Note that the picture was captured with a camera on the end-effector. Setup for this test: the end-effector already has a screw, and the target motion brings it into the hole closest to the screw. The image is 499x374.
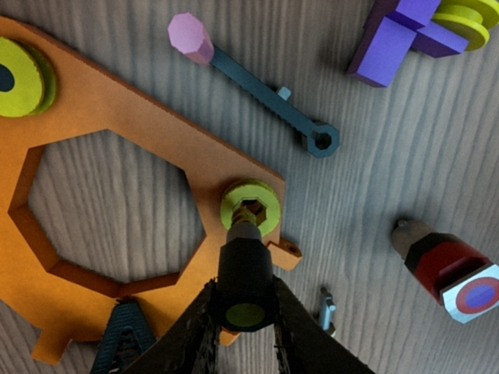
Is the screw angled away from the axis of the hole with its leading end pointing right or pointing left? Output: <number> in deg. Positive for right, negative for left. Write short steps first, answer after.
Leading end at (243, 214)
50 mm back along its center line: (245, 305)
If it were straight, that would be at (247, 285)
The difference has a component of 3.7 px left
At about 3.02 px/mm, that's 3.7 / 3.02 = 1.2 mm
Its back end leans asin(1.2 / 50) = 1° that way, so its leading end points right
=> +1
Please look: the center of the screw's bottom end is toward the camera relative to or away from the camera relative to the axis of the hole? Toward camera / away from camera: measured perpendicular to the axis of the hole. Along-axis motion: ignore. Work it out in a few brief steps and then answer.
Leading end at (243, 214), hole at (250, 213)
Gap along the axis ≈ 12.0 mm
Pushed straight in, it lands at (242, 204)
Its miss has a component of 9.6 px toward the camera
Scale that way ≈ 1.62 px/mm
Offset = 9.6 / 1.62 = 5.9 mm
=> toward
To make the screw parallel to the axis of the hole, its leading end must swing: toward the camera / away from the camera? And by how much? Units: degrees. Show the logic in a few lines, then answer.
If it were straight, the screw would be seen about 27° from end-on
It's seen about 38° from end-on
Its back end leans 38 - 27 = 11° away from the camera, so its leading end points toward the camera
=> away, 11°
